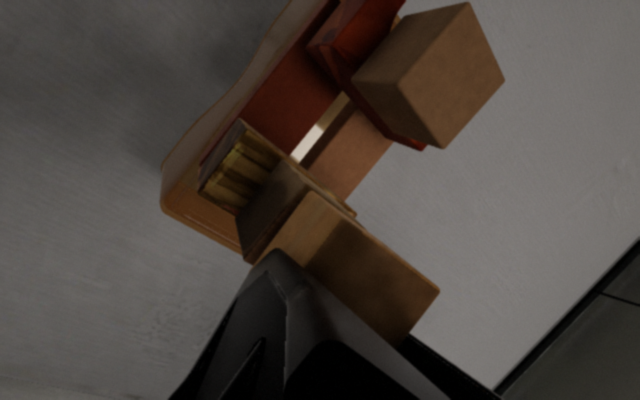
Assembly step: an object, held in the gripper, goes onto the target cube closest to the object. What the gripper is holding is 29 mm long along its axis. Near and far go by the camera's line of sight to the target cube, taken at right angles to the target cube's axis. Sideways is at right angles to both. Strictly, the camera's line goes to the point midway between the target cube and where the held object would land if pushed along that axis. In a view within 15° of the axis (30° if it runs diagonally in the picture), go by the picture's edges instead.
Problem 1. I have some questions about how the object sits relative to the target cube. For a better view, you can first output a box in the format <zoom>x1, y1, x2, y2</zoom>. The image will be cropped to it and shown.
<zoom>140, 120, 410, 390</zoom>
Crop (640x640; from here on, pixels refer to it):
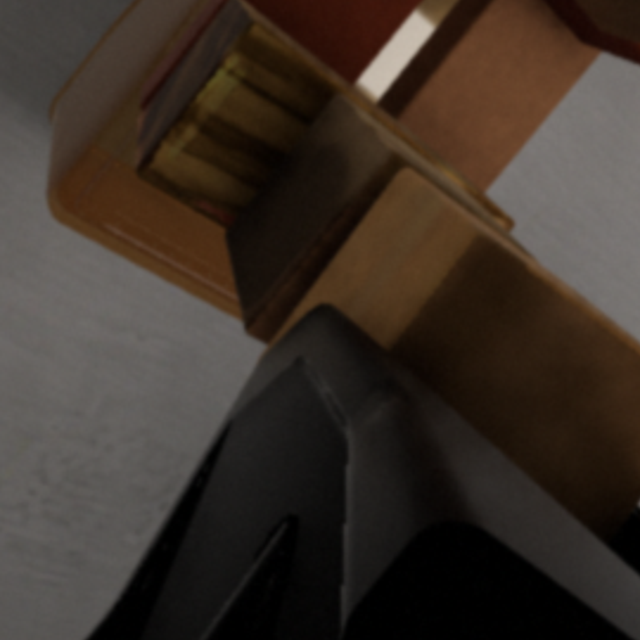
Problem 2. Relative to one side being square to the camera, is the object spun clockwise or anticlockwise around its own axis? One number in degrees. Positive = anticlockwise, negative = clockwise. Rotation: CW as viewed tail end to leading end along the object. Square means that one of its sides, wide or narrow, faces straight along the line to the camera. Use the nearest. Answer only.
24
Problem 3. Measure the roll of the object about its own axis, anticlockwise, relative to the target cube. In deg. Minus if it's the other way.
1
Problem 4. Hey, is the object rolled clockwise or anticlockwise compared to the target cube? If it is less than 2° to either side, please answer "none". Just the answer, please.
none
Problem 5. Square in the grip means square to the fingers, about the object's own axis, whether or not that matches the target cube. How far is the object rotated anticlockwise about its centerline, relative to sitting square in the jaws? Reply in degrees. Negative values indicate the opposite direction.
-1
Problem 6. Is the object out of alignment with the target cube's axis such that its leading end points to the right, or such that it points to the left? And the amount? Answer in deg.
1° right
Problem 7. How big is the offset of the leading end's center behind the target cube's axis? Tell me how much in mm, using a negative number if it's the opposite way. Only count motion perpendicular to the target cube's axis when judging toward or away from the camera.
0.4
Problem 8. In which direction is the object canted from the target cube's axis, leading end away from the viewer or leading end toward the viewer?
away
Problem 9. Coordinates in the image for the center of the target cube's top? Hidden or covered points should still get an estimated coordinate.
(403,299)
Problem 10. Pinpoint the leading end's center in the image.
(423,325)
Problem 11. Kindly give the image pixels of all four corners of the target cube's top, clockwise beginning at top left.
(393,149), (546,266), (411,423), (240,336)
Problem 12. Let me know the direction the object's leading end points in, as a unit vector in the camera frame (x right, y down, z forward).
[-0.23, -0.21, 0.95]
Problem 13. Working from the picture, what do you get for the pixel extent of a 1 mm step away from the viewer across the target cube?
6.3
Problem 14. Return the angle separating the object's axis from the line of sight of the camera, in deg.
27
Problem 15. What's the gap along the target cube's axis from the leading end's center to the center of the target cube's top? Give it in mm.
6.3 mm
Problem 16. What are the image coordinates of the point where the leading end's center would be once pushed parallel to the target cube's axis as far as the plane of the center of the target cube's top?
(407,299)
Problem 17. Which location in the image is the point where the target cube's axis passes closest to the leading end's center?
(419,325)
